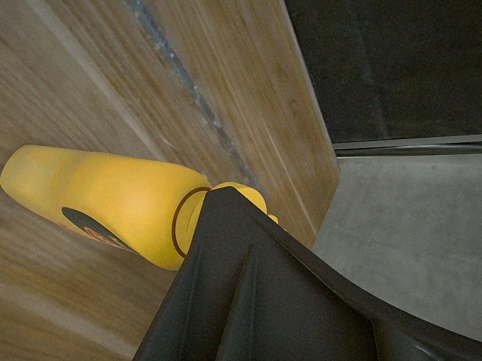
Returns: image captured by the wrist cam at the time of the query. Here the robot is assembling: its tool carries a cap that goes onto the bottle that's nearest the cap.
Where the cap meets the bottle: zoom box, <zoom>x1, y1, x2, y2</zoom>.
<zoom>60, 50, 290, 280</zoom>
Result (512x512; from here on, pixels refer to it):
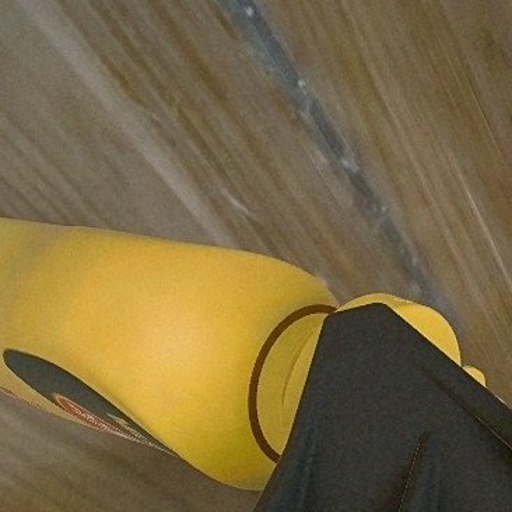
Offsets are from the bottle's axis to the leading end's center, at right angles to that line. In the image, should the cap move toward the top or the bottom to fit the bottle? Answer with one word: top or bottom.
bottom
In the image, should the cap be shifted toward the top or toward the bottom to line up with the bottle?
Toward the bottom
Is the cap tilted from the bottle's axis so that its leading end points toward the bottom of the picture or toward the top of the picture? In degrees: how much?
up, 9°
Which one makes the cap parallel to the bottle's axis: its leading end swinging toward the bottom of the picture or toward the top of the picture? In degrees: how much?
down, 9°
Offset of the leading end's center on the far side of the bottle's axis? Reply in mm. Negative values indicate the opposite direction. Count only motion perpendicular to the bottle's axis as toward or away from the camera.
-16
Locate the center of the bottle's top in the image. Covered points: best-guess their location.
(337, 392)
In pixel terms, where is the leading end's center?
(361, 389)
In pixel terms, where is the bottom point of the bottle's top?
(317, 469)
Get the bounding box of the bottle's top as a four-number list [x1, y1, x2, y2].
[280, 316, 385, 467]
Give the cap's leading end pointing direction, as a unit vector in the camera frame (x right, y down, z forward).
[-0.73, -0.24, 0.64]
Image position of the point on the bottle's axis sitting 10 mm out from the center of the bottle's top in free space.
(369, 400)
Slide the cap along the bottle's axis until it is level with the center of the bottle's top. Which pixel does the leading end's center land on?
(291, 373)
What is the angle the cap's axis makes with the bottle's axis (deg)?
9°
